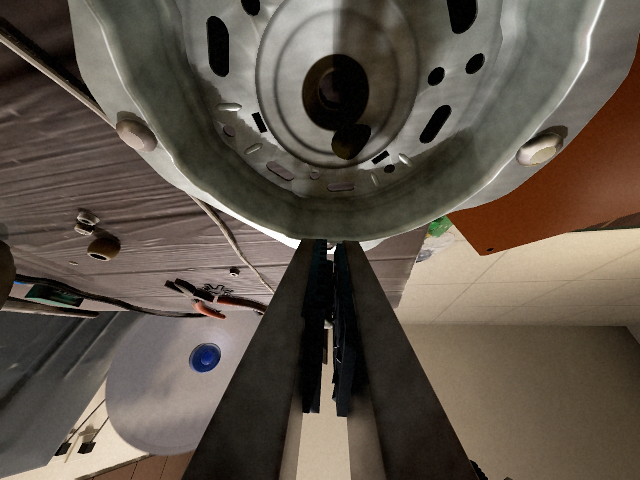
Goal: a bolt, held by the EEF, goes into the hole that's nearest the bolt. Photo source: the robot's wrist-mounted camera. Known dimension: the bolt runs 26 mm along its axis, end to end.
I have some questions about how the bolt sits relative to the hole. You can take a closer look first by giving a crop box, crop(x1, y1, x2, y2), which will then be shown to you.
crop(300, 210, 420, 330)
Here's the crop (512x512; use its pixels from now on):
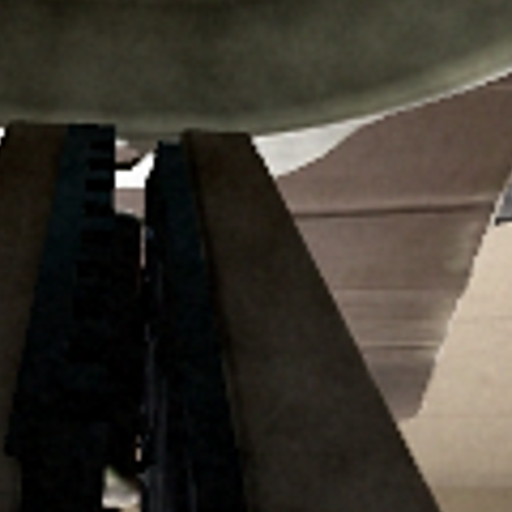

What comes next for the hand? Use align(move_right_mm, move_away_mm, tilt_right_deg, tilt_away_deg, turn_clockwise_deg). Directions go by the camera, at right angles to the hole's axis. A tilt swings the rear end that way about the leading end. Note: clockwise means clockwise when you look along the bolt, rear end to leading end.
align(-0.5, -3.0, 1, -2, 0)
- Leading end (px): (121, 215)
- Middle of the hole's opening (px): (118, 158)
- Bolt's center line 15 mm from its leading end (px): (115, 367)
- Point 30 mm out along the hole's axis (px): (108, 481)
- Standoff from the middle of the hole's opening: 5 mm
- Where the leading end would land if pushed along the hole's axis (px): (123, 174)
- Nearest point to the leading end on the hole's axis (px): (117, 200)
